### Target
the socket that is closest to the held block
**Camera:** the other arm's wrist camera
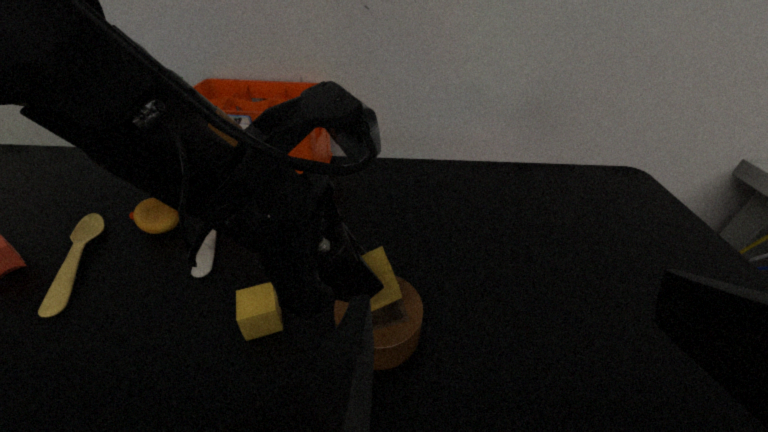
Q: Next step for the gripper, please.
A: Tilt the held block's tail end 14° to the right, pivoting on its leading end. Shift the held block 2.2 mm nearer to the camera. Then slide it straight in.
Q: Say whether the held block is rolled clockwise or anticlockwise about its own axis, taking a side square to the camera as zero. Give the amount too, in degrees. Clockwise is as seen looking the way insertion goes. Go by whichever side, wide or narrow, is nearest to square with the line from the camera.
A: 2° anticlockwise
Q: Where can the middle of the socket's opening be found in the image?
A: [378, 306]
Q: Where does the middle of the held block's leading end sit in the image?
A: [378, 292]
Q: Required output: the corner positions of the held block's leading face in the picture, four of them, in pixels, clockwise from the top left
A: [355, 286], [389, 271], [403, 298], [365, 314]
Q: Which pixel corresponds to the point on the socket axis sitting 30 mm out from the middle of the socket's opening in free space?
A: [379, 284]
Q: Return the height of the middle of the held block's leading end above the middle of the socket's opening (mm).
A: 17.5
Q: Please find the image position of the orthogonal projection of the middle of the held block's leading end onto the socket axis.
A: [378, 294]
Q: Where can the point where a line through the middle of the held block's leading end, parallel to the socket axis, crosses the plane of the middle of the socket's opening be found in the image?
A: [378, 304]
